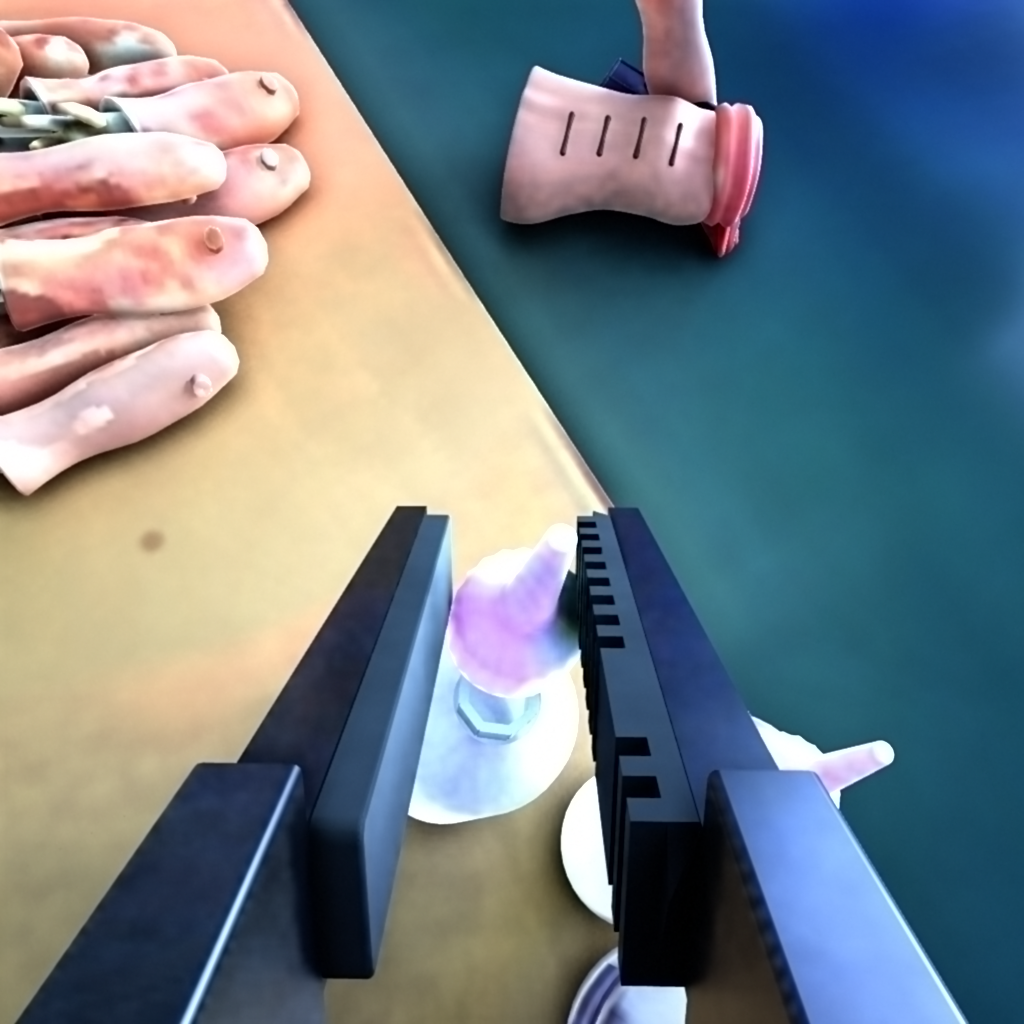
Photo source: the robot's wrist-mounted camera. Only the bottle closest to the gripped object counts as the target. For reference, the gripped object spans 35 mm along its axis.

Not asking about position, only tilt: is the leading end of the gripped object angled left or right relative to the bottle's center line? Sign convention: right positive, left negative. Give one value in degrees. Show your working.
Leading end at (510, 633)
30 mm back along its center line: (548, 554)
If it were straight, that would be at (543, 550)
The difference has a component of 4.7 px right
At about 10.57 px/mm, that's 4.7 / 10.57 = 0.4 mm
Its upper end leans asin(0.4 / 30) = 1° that way, so its leading end points left
Final answer: -1
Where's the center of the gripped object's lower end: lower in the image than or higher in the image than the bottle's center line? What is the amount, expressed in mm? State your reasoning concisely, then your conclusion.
Leading end at (510, 633), bottle at (499, 692)
Gap along the axis ≈ 22.8 mm
Pushed straight on, it lands at (495, 672)
Its miss has a component of 19.9 px toward the top of the picture
Scale that way ≈ 6.56 px/mm
Offset = 19.9 / 6.56 = 3.0 mm
Final answer: higher, 3.0 mm
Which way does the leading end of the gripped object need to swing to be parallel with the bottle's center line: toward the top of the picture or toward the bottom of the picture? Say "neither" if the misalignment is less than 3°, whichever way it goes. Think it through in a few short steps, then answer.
Leading end at (510, 633)
30 mm back along its center line: (548, 554)
If it were straight, that would be at (543, 550)
The difference has a component of 3.9 px toward the bottom of the picture
At about 9.98 px/mm, that's 3.9 / 9.98 = 0.4 mm
Its upper end leans asin(0.4 / 30) = 1° that way, so its leading end points toward the top of the picture
Final answer: neither
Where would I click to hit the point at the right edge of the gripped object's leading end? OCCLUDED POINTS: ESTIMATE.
(575, 635)
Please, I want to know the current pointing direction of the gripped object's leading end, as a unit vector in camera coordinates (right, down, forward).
[-0.12, 0.39, 0.91]
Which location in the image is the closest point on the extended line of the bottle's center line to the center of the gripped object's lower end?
(515, 657)
